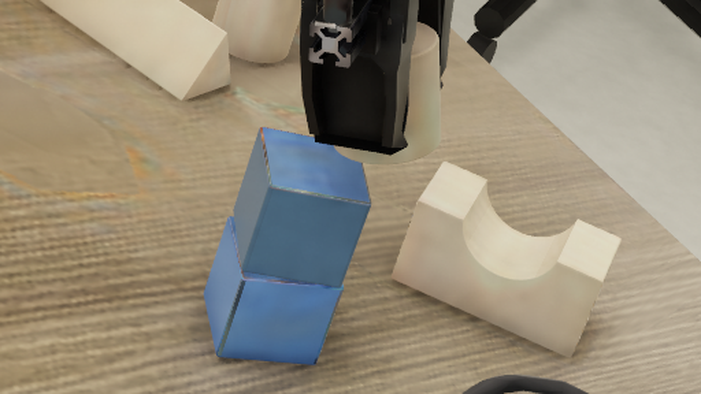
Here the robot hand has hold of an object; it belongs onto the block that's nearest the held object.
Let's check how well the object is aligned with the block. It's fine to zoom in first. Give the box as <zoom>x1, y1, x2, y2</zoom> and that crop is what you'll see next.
<zoom>200, 24, 570, 394</zoom>
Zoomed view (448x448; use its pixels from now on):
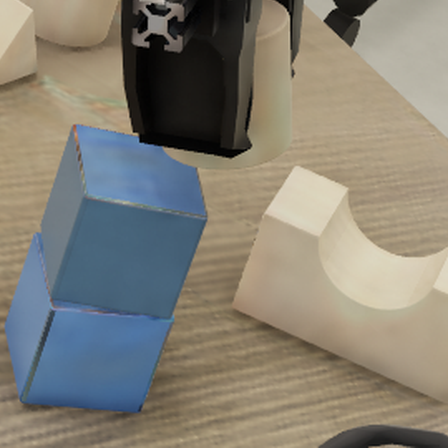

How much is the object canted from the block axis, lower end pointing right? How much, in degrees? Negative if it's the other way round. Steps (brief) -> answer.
Lower end at (226, 140)
10 mm back along its center line: (224, 99)
If it were straight, that would be at (240, 103)
The difference has a component of 15.5 px left
At about 4.54 px/mm, that's 15.5 / 4.54 = 3.4 mm
Its upper end leans asin(3.4 / 10) = 20° that way, so its lower end points right
Answer: 20

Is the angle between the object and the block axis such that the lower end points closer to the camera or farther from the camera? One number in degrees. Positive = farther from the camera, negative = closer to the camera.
-1

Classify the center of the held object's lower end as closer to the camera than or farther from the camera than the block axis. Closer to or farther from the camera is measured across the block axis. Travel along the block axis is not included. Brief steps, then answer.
Lower end at (226, 140), block at (139, 169)
Gap along the axis ≈ 15.4 mm
Pushed straight on, it lands at (206, 195)
Its miss has a component of 2.9 px closer to the camera
Scale that way ≈ 2.29 px/mm
Offset = 2.9 / 2.29 = 1.3 mm
Answer: Closer

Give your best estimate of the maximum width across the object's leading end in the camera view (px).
132 px

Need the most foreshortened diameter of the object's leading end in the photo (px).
60 px

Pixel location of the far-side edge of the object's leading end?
(236, 111)

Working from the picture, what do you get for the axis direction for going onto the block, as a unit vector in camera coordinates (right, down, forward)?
[-0.29, 0.80, 0.52]

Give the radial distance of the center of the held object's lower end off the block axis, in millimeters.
16.2 mm
